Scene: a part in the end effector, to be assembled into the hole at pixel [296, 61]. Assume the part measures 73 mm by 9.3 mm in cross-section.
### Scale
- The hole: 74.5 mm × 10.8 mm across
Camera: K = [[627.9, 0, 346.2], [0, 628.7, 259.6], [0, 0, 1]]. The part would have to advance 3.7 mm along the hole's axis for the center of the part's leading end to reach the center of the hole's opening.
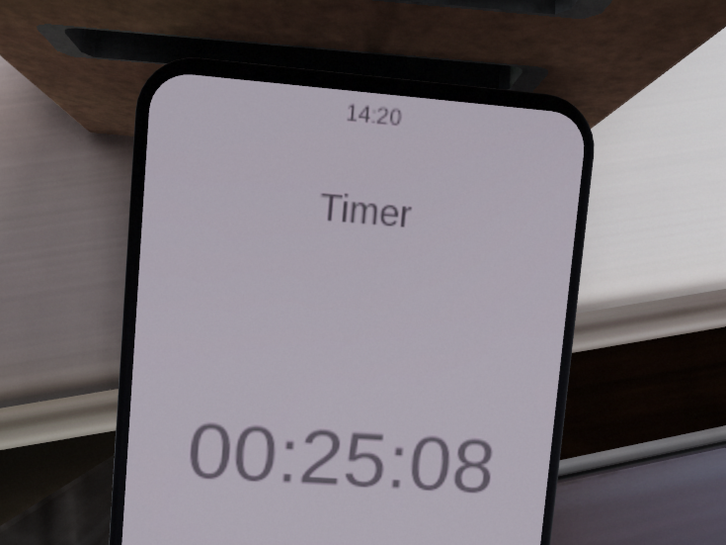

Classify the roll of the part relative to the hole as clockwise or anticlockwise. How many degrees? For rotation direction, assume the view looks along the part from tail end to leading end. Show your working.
Across its leading end, its midline runs from [170, 59] to [567, 100]
Matched to the hole, that would run from [172, 61] to [571, 98]
So it's rolled about 3° clockwise
Answer: Clockwise, 3°
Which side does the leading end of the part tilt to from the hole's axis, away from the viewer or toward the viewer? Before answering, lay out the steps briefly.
If it were straight, the part would be seen about 67° from end-on
It's seen about 78° from end-on
Its tail end leans 78 - 67 = 11° away from the viewer, so its leading end points toward the viewer
Answer: Toward
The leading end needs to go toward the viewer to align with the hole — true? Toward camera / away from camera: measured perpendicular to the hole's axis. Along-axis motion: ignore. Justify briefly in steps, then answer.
Leading end at [373, 80], hole at [296, 61]
Gap along the axis ≈ 3.7 mm
Pushed straight in, it lands at [375, 58]
Its miss has a component of 10.4 px toward the viewer
Scale that way ≈ 2.61 px/mm
Offset = 10.4 / 2.61 = 4.0 mm
Answer: No
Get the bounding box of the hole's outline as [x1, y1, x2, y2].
[59, 26, 526, 92]
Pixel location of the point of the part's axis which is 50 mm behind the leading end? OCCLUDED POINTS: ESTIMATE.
[347, 383]
